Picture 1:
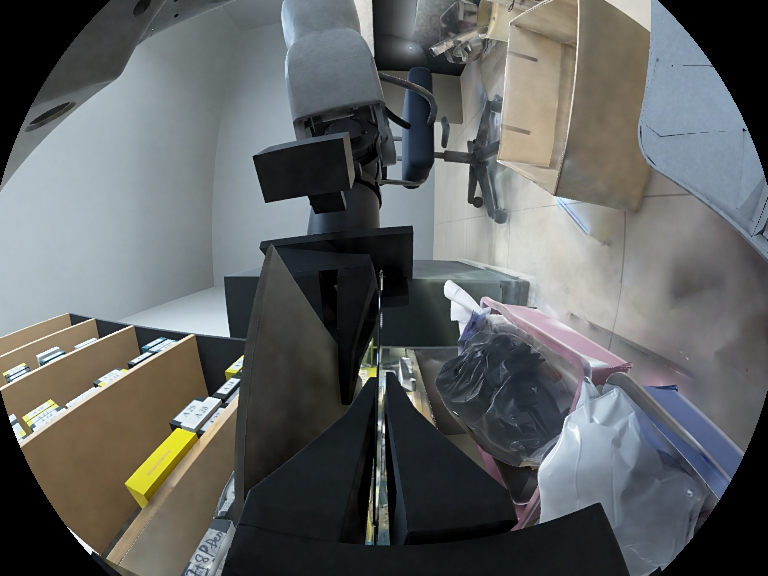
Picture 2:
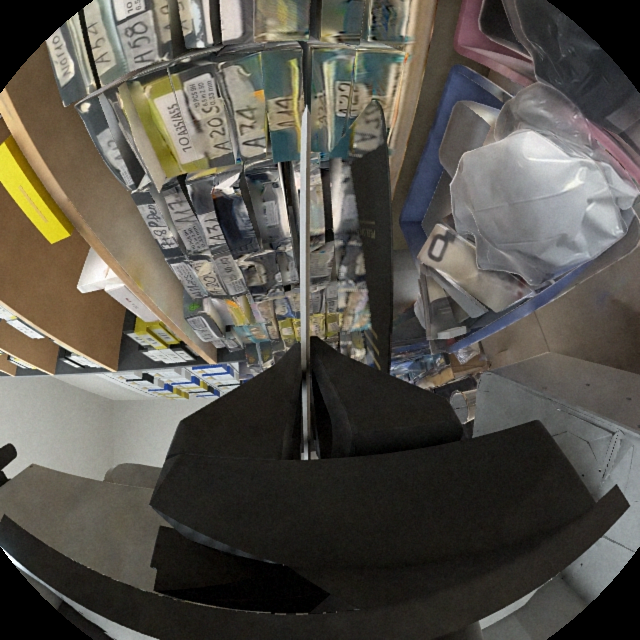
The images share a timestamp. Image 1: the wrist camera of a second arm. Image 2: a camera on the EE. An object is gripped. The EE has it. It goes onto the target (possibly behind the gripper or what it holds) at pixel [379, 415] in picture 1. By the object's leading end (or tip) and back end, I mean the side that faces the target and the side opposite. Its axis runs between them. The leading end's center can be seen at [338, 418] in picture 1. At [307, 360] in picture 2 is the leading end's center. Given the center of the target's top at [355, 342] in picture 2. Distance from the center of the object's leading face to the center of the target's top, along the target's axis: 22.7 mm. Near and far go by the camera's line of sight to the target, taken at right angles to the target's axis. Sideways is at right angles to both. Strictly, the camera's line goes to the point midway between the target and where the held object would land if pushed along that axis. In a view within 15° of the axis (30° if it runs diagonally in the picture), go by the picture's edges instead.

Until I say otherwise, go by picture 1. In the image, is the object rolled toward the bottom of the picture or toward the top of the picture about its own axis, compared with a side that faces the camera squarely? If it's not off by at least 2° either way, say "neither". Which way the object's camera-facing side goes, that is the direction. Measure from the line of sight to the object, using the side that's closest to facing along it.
up
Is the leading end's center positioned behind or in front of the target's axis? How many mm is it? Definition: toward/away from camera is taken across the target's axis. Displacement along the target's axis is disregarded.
in front, 9 mm
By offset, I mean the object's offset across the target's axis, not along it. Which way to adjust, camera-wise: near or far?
Far.
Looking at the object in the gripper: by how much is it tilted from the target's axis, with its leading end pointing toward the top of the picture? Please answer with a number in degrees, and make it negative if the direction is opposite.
3.6
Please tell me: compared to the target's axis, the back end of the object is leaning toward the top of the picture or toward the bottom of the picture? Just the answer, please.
down
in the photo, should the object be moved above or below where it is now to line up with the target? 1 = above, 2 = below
1
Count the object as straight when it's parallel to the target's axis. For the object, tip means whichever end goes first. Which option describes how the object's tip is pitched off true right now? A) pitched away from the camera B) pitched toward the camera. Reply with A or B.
B
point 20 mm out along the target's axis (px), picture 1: [345, 413]
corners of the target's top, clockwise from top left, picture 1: [380, 258], [380, 379], [378, 469], [373, 537]
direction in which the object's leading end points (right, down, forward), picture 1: [1.00, -0.08, -0.05]
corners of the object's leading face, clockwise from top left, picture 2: [313, 108], [312, 532], [307, 432], [306, 166]
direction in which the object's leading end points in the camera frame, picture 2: [1.00, -0.01, 0.07]
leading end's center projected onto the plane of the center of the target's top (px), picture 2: [354, 354]
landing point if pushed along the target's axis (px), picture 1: [378, 419]
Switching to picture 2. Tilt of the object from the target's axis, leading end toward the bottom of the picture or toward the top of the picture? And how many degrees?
down, 6.2°
